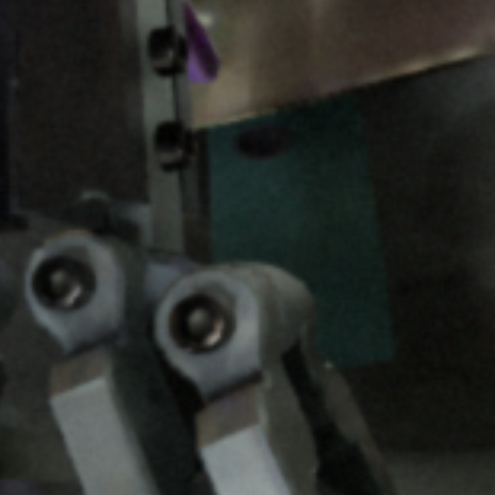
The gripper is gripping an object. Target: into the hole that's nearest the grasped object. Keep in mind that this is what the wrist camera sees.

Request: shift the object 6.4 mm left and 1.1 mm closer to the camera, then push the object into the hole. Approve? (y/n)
No. That move goes the wrong way. Tilt the object's tail end 7 degrees right and 7 degrees farther from the camera, pivoting on its leading end. Move the object 6.4 mm right and 1.1 mm closer to the camera. Then push it straight in.
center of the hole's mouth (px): (263, 141)
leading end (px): (206, 79)
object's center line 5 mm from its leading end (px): (198, 66)
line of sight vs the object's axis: 34 degrees
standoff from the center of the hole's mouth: 23.4 mm
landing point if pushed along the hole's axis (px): (231, 148)
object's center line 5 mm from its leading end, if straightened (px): (200, 62)
